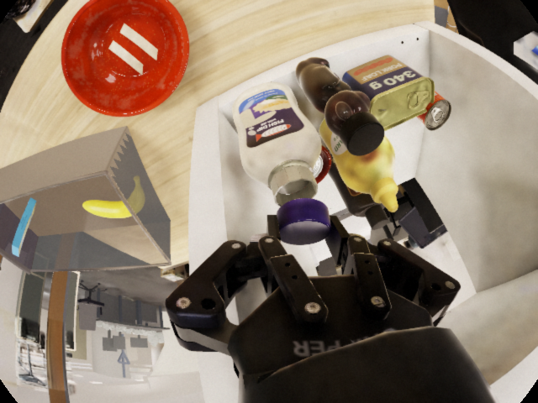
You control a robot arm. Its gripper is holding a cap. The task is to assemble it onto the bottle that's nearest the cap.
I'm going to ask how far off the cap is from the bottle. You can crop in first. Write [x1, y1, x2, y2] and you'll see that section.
[240, 150, 340, 250]
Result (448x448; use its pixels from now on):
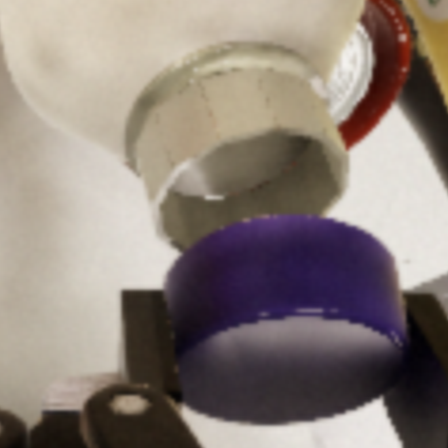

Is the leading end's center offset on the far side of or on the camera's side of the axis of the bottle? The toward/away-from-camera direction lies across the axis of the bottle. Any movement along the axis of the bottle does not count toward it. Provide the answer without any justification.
Far side

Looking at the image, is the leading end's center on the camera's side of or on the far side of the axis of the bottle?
Far side

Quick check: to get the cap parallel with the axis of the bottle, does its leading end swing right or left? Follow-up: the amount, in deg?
Left, 11°
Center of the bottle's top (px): [252, 198]
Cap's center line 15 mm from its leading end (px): [286, 362]
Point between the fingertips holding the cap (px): [274, 339]
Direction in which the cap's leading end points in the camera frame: [0.00, -0.82, 0.57]
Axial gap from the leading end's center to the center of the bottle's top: 15.6 mm
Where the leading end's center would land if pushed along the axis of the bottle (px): [253, 212]
